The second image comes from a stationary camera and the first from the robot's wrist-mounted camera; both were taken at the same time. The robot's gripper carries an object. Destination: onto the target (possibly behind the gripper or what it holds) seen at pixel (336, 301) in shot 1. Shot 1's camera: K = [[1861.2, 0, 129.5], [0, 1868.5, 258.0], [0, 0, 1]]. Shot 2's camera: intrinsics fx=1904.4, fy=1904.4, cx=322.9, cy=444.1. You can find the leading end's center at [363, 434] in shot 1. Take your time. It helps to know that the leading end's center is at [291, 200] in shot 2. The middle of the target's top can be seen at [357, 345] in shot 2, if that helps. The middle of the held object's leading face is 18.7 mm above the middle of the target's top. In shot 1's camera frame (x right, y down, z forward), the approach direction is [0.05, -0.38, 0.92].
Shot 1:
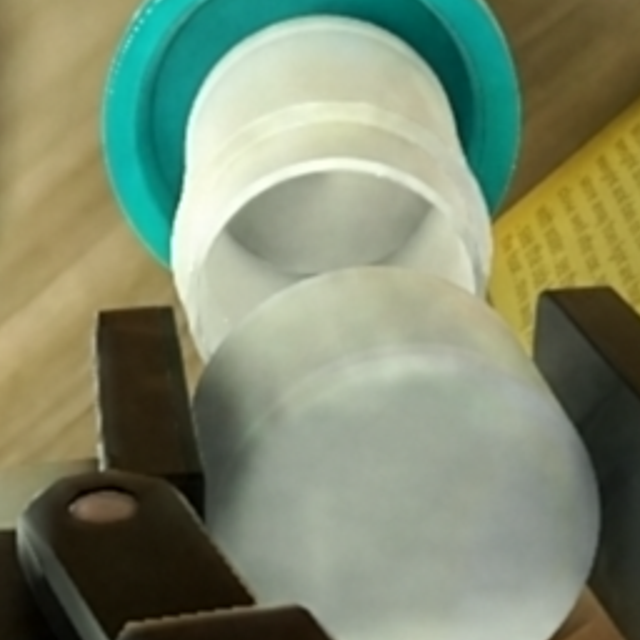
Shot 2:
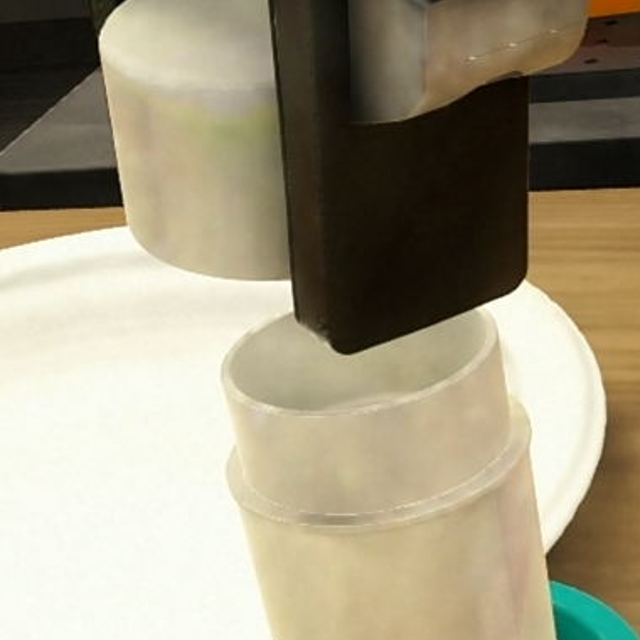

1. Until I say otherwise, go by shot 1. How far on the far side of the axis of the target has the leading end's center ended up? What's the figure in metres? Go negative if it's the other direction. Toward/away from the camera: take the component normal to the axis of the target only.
0.0050
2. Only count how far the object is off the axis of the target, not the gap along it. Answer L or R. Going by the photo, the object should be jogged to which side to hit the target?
L
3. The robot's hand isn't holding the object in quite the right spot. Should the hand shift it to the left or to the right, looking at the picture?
It should shift it to the left.
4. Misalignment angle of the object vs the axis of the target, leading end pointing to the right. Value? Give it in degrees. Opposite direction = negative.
-7
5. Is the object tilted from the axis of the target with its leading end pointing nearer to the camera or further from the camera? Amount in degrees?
1° further
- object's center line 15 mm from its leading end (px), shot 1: [397, 514]
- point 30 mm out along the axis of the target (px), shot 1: [356, 447]
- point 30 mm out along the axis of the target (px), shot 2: [306, 74]
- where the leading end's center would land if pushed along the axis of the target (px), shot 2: [324, 366]
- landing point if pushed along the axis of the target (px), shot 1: [350, 346]
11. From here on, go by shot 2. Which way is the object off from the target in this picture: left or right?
left
